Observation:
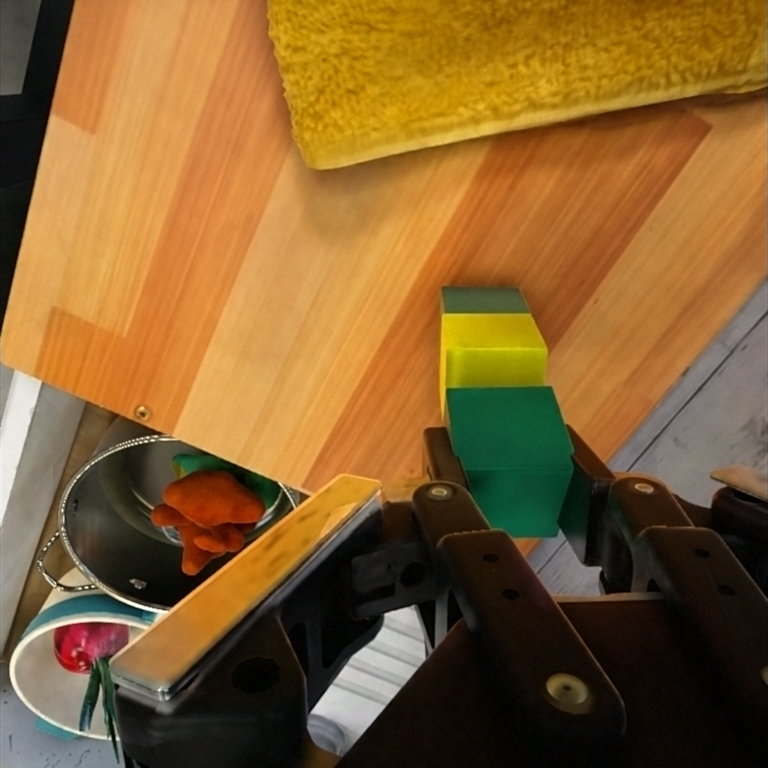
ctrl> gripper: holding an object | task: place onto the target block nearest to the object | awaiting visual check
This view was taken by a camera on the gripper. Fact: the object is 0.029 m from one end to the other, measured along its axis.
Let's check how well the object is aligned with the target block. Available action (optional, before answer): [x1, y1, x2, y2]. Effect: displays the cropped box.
[370, 280, 600, 510]
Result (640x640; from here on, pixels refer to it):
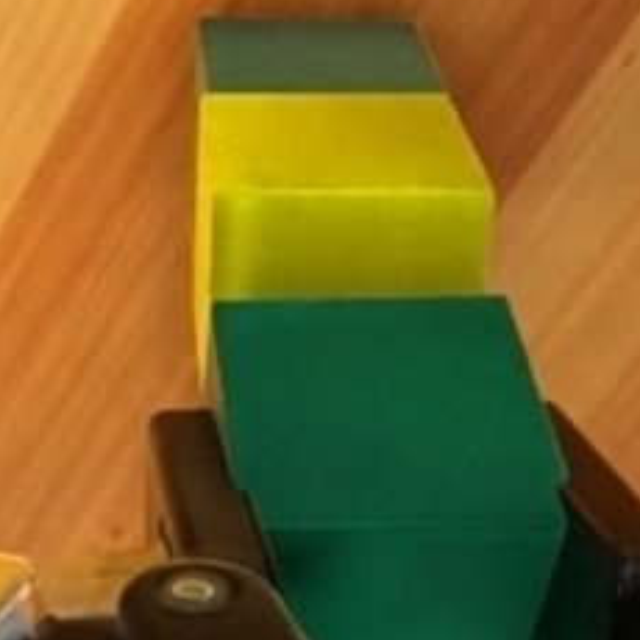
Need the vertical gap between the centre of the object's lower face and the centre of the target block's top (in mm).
10.2
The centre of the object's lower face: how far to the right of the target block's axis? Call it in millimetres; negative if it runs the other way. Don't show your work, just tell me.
-2.3
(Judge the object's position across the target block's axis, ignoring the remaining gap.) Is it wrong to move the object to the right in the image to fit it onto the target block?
No
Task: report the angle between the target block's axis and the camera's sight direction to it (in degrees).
29
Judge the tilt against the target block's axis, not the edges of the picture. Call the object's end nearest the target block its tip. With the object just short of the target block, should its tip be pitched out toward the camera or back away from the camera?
Back away from the camera
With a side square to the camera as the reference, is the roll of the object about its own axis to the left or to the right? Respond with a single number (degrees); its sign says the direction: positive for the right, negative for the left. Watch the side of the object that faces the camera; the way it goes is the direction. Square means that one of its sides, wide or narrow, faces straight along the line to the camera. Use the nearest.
15
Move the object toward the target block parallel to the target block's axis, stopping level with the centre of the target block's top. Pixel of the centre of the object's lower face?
[330, 349]
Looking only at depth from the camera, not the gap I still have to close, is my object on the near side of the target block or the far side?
It's on the far side.
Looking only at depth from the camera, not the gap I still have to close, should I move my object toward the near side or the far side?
Toward the near side.
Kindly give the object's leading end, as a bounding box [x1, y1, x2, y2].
[192, 291, 509, 494]
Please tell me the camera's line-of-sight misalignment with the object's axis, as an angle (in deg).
47
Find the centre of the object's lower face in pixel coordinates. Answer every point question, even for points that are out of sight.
[342, 398]
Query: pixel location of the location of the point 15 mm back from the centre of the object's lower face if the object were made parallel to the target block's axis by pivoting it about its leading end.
[360, 480]
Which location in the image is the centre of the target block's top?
[345, 317]
